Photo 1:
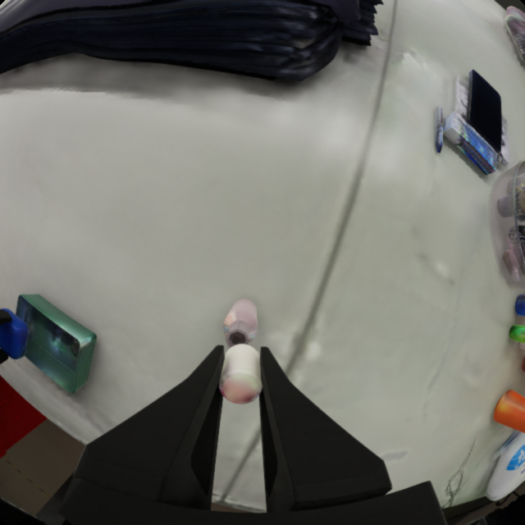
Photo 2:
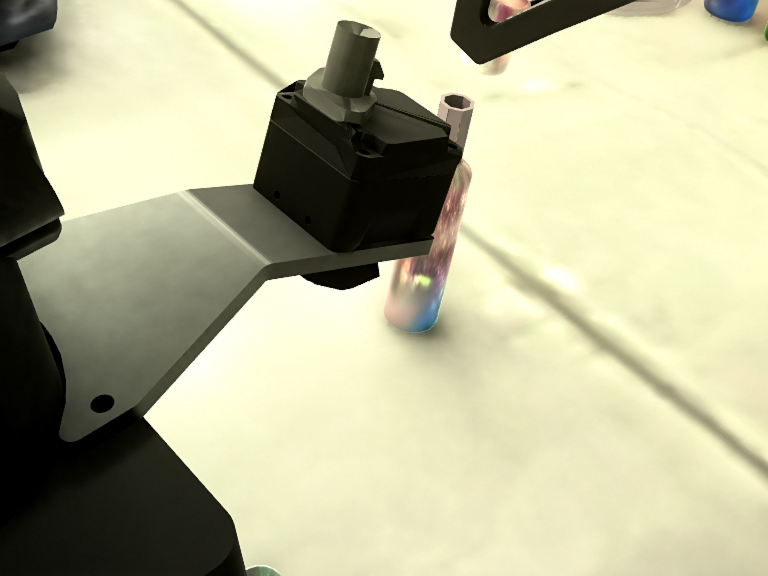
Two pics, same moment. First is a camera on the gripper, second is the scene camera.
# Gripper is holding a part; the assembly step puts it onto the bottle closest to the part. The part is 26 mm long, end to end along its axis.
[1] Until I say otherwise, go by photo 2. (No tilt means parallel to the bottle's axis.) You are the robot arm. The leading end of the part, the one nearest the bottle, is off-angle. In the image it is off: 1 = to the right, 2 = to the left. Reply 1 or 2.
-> 2

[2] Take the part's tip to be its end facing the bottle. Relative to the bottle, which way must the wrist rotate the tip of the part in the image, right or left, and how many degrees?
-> Right, 7 degrees

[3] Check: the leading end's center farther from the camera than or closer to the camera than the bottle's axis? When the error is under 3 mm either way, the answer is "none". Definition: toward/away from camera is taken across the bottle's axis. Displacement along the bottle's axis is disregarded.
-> none

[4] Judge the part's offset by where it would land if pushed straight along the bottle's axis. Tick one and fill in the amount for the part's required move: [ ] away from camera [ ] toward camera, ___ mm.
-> Toward camera, 1 mm

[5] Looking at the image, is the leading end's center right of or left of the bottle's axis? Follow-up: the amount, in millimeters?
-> 6 mm right
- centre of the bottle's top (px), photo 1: [237, 340]
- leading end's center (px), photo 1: [242, 358]
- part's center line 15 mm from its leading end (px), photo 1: [241, 374]
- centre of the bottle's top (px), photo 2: [457, 101]
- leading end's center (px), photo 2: [482, 63]
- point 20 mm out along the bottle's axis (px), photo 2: [468, 50]
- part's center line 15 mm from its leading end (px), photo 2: [497, 25]
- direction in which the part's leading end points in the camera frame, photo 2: [-0.27, 0.71, 0.65]
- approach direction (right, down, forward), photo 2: [-0.15, 0.77, 0.62]
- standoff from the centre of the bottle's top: 16 mm
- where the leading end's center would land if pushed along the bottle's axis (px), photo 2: [473, 103]
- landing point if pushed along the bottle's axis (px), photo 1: [243, 348]
